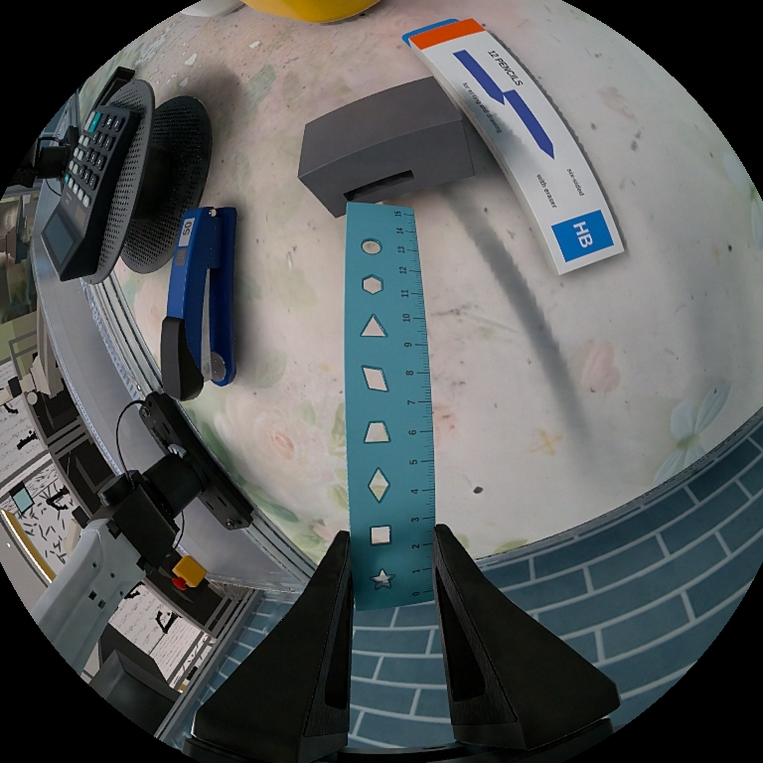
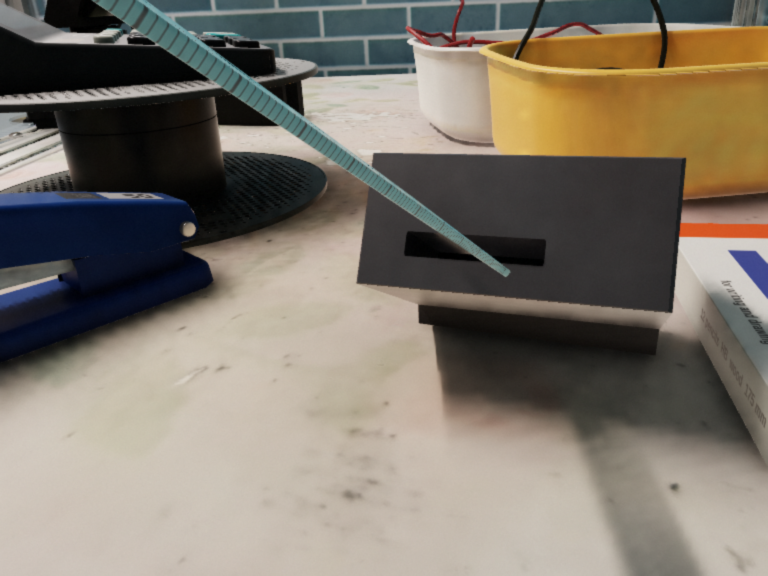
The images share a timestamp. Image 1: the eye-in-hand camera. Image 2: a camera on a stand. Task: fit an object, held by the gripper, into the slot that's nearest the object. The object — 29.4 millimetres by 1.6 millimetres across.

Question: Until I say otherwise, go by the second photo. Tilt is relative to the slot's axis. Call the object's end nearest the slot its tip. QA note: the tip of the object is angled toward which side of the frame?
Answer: Right
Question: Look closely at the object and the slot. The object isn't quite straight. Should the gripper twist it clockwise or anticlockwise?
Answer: anticlockwise
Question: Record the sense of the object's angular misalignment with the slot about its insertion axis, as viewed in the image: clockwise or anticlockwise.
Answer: clockwise
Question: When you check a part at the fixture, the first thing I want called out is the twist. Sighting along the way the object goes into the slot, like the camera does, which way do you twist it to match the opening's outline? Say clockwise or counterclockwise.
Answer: counterclockwise
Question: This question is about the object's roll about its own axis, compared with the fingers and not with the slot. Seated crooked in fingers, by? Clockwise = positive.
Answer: +10°
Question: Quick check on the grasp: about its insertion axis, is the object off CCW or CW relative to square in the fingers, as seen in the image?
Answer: CW
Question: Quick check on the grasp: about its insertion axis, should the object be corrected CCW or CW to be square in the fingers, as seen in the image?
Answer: CCW
